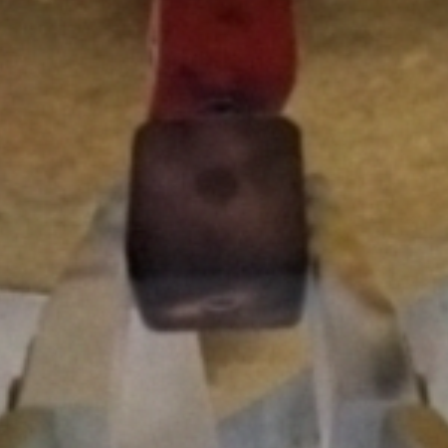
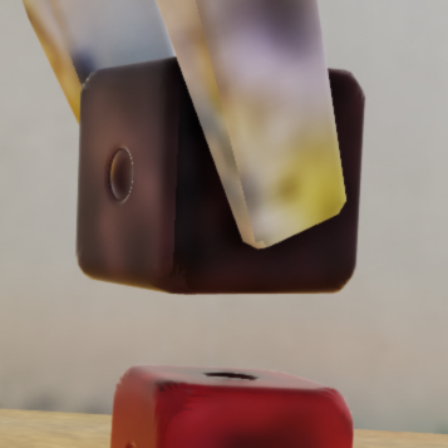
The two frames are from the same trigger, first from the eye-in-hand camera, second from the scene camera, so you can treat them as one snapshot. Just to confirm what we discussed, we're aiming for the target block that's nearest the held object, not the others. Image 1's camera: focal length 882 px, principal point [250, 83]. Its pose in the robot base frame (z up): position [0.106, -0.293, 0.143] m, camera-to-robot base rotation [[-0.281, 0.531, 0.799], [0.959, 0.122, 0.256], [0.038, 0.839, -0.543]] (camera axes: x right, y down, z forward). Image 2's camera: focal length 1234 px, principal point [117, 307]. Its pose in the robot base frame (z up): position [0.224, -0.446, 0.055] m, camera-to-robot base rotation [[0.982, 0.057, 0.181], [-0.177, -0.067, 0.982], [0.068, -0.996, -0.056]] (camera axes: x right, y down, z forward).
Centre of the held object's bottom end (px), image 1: [219, 154]
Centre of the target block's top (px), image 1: [219, 109]
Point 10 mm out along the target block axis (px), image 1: [220, 146]
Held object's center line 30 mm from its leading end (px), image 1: [219, 278]
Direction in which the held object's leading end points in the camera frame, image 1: [-0.02, -0.81, 0.58]
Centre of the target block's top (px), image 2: [230, 376]
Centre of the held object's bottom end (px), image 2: [210, 286]
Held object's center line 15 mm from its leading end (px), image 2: [214, 196]
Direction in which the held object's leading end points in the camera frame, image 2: [-0.03, 1.00, 0.09]
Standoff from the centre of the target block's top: 15.0 mm
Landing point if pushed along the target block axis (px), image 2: [203, 375]
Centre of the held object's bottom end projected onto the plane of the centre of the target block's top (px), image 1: [218, 97]

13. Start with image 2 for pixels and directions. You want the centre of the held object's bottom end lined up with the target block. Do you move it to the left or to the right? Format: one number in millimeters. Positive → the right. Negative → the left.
4.5

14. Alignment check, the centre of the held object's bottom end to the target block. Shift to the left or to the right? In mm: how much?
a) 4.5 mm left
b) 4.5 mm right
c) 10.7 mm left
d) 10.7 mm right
b

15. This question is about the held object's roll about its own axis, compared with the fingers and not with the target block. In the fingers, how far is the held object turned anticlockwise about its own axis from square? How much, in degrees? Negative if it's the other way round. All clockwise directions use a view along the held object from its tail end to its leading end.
2.8

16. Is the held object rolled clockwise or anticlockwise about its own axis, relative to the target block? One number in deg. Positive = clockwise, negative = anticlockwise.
-12.4

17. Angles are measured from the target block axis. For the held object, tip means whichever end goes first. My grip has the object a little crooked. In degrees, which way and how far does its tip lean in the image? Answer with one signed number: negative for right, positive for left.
-1.8°

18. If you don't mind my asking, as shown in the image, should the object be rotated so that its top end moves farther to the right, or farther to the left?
Its top end should move 1.8° farther to the right.

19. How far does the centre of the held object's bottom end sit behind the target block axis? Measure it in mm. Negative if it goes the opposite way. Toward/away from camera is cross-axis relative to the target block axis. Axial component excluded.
-2.8

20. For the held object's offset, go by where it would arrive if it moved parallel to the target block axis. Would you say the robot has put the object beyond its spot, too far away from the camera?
No

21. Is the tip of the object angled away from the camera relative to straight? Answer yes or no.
yes

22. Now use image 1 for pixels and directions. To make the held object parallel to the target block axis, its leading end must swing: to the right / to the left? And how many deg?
Left, 1.0°

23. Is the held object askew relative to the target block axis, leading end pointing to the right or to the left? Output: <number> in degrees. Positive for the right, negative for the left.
1.0

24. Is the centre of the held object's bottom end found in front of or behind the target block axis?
In front

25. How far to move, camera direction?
5.4 mm away from the camera.
